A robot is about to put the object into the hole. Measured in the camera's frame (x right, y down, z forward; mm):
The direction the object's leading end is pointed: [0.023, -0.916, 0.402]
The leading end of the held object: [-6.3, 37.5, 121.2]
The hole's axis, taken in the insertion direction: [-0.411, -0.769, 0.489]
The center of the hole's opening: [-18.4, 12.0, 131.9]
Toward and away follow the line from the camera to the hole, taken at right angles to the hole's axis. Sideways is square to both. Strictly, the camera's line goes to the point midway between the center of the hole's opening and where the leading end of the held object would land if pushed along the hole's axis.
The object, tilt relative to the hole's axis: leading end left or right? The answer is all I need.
right
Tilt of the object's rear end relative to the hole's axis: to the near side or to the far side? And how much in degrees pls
far side, 7.8°
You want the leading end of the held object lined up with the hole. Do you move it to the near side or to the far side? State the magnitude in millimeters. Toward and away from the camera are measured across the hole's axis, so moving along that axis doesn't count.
near side, 5 mm
